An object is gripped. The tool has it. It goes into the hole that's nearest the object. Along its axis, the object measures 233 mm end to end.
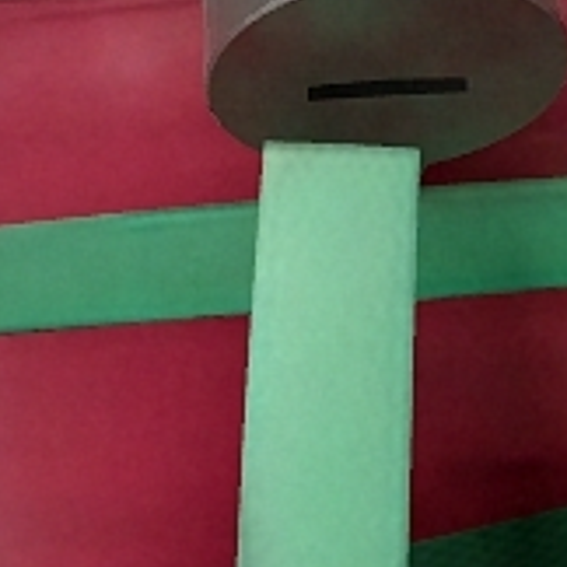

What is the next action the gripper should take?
Tilt the object's back end 7° to the right, pivoting on its leading end. Shift the object 6 mm to the right and 4 mm further from the camera. Then guide it straight in.
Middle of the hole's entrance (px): [390, 87]
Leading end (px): [341, 146]
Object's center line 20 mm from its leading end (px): [333, 329]
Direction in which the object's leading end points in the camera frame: [0.03, -0.95, 0.30]
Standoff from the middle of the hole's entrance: 9 mm
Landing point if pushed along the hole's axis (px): [334, 75]
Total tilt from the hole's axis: 7°
